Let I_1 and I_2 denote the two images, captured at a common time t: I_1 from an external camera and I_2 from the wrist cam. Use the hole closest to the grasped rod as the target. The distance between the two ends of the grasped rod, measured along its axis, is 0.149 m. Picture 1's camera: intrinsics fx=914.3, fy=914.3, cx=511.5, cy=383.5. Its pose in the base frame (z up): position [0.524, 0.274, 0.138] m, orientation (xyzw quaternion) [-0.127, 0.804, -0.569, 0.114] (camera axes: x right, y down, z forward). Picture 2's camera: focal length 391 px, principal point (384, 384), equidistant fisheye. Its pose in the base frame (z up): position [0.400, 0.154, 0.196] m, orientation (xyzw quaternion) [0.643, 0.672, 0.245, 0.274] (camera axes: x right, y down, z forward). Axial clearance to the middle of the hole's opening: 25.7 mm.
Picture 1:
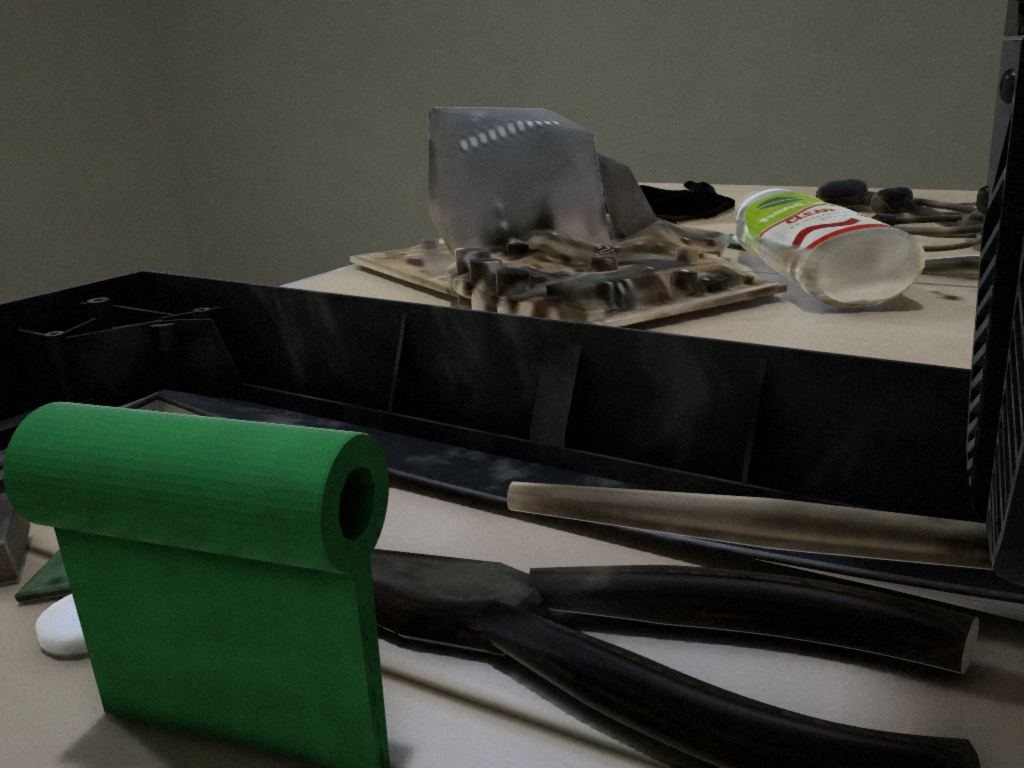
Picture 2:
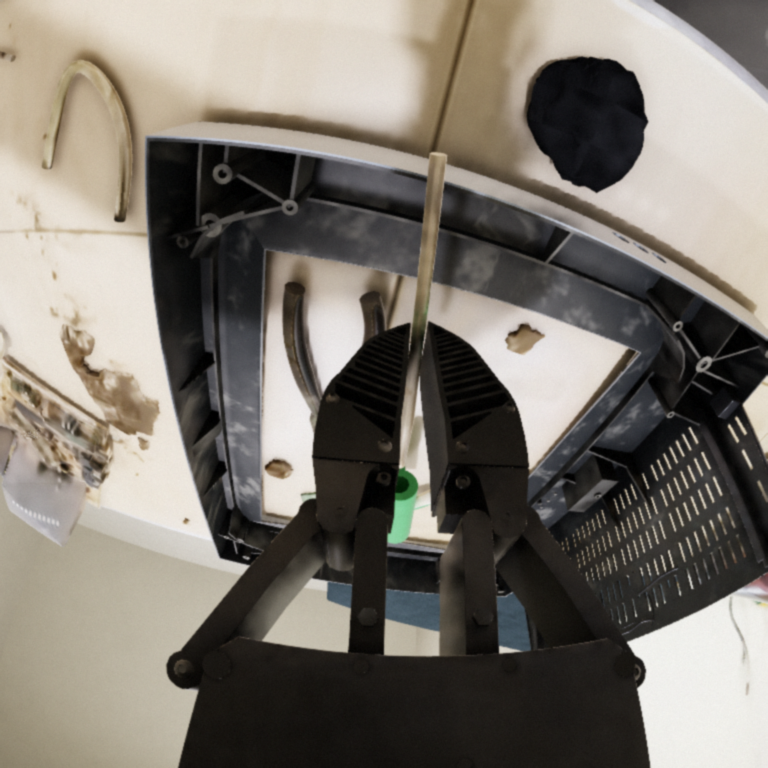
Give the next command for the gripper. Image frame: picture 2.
Move the grasped rod 4.2 mm farther from the camera. Then push it straight in.

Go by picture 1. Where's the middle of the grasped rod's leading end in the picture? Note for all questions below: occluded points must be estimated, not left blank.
(511, 495)

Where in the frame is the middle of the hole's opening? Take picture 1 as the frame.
(357, 502)

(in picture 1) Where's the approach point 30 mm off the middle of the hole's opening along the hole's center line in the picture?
(539, 526)

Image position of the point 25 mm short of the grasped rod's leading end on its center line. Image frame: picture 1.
(682, 513)

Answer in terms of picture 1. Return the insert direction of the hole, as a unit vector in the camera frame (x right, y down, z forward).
[-0.94, -0.07, 0.33]

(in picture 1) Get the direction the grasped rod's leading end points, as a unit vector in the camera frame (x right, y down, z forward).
[-0.93, -0.06, 0.36]

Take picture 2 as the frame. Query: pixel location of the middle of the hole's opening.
(399, 484)

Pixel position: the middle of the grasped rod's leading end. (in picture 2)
(400, 465)

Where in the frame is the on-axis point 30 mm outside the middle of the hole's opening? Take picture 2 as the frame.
(402, 453)

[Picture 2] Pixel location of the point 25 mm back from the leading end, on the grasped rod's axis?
(404, 435)

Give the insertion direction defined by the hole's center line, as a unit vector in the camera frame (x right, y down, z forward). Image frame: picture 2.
[-0.02, 0.73, 0.68]

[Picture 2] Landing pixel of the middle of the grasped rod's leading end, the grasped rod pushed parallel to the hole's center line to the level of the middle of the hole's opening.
(398, 490)

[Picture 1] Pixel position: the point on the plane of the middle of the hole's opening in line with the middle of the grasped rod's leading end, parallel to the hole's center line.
(356, 477)

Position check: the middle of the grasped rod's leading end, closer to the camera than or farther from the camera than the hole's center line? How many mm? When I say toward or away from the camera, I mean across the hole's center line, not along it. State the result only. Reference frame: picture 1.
1.5 mm closer
